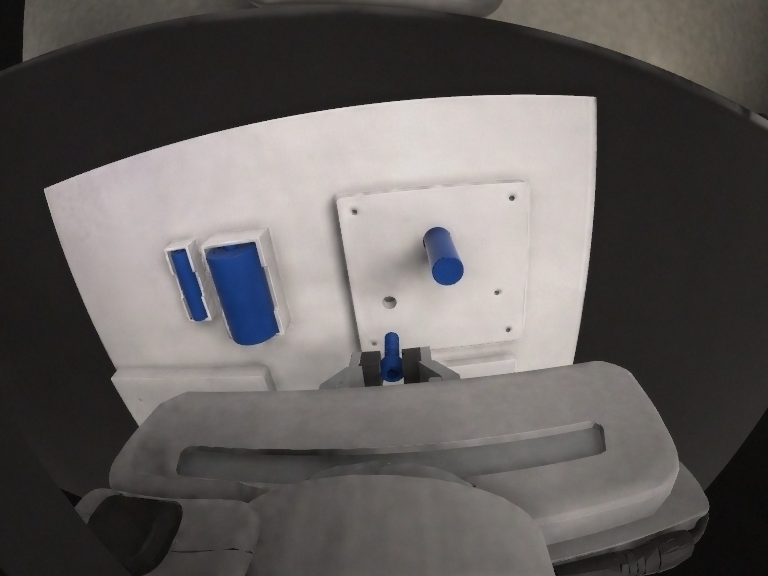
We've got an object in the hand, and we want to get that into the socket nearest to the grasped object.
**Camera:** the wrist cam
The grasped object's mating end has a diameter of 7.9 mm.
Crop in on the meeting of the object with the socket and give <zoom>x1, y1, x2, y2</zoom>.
<zoom>330, 270, 450, 390</zoom>
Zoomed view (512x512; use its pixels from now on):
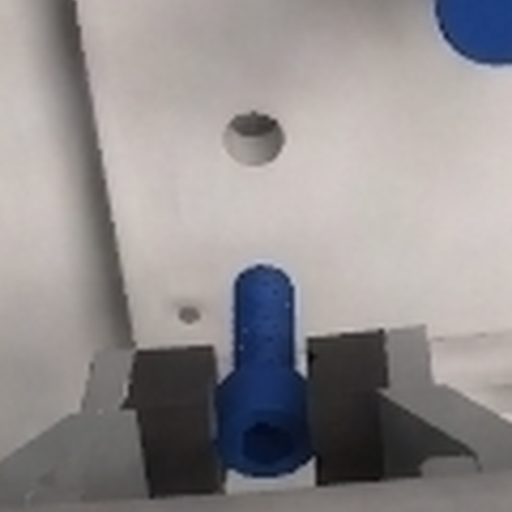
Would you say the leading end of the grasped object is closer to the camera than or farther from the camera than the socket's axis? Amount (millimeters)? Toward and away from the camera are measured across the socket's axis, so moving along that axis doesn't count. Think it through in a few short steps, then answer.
Leading end at (263, 287), socket at (253, 140)
Gap along the axis ≈ 32.8 mm
Pushed straight in, it lands at (261, 160)
Its miss has a component of 19.9 px farther from the camera
Scale that way ≈ 5.93 px/mm
Offset = 19.9 / 5.93 = 3.4 mm
So: farther, 3.4 mm
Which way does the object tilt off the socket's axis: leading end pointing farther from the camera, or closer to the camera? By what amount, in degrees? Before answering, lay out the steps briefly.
Leading end at (263, 287)
20 mm back along its center line: (265, 397)
If it were straight, that would be at (264, 382)
The difference has a component of 16.1 px farther from the camera
At about 6.51 px/mm, that's 16.1 / 6.51 = 2.5 mm
Its tail end leans asin(2.5 / 20) = 7° that way, so its leading end points closer to the camera
So: closer, 7 deg
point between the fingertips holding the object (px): (266, 384)
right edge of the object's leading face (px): (293, 287)
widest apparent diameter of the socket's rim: 61 px
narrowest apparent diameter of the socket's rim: 52 px
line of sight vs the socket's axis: 30 deg
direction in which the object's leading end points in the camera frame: [0.00, -0.57, 0.82]
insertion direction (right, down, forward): [0.01, -0.46, 0.89]
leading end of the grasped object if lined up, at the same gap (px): (254, 266)
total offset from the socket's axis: 3.5 mm
